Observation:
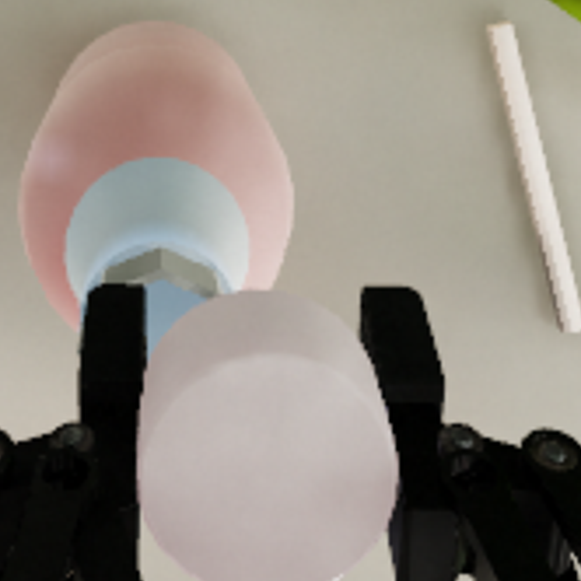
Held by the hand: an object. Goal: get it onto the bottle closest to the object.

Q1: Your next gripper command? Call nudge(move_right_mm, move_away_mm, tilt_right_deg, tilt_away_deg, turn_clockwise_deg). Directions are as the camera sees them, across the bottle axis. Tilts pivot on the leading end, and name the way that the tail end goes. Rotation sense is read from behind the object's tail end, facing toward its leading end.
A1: nudge(-12.6, 3.4, 2, -8, 0)
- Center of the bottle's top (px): [159, 353]
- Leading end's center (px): [258, 403]
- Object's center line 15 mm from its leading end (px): [267, 475]
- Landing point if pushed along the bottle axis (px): [240, 319]
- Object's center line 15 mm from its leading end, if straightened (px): [270, 455]
